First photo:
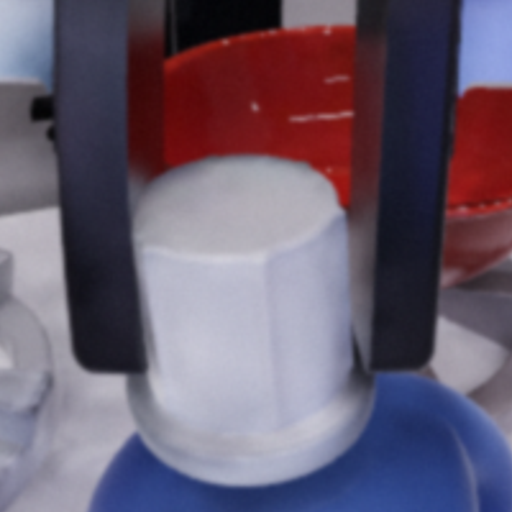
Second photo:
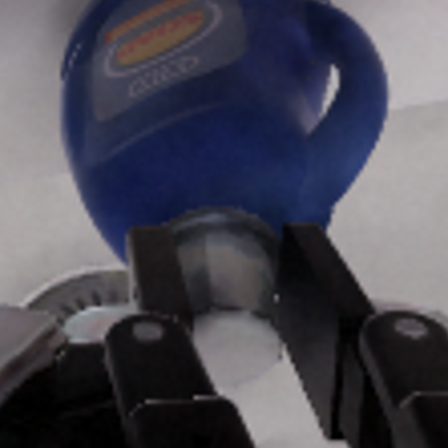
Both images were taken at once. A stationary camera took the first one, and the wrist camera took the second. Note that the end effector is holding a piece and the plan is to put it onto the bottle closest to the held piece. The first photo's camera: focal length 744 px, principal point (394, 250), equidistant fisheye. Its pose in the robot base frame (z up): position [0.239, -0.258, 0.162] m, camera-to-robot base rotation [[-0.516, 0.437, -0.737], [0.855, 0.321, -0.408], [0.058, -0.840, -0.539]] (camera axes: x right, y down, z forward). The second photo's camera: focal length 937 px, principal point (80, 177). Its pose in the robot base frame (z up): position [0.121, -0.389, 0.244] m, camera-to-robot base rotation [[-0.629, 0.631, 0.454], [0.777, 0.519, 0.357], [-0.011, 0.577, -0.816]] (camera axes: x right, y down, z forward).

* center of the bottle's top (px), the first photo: (274, 432)
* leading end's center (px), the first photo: (252, 394)
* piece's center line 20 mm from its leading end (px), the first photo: (235, 235)
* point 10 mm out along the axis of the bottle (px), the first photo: (269, 364)
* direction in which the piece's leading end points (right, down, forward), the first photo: [-0.03, 0.84, 0.54]
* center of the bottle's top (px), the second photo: (221, 251)
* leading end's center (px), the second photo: (213, 259)
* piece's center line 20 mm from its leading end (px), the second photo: (223, 334)
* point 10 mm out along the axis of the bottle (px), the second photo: (227, 285)
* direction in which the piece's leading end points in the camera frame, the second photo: [0.04, -0.58, 0.82]
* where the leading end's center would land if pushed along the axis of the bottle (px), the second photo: (211, 244)
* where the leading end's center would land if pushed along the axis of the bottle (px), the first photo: (255, 422)
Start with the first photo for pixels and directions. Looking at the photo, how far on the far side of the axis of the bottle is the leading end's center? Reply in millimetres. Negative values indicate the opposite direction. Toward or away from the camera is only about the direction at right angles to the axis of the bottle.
2
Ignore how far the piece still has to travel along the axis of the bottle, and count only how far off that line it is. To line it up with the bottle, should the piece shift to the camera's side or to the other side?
the camera's side
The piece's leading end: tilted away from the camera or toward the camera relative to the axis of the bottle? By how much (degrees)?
0.0°
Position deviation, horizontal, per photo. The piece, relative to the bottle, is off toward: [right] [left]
Left
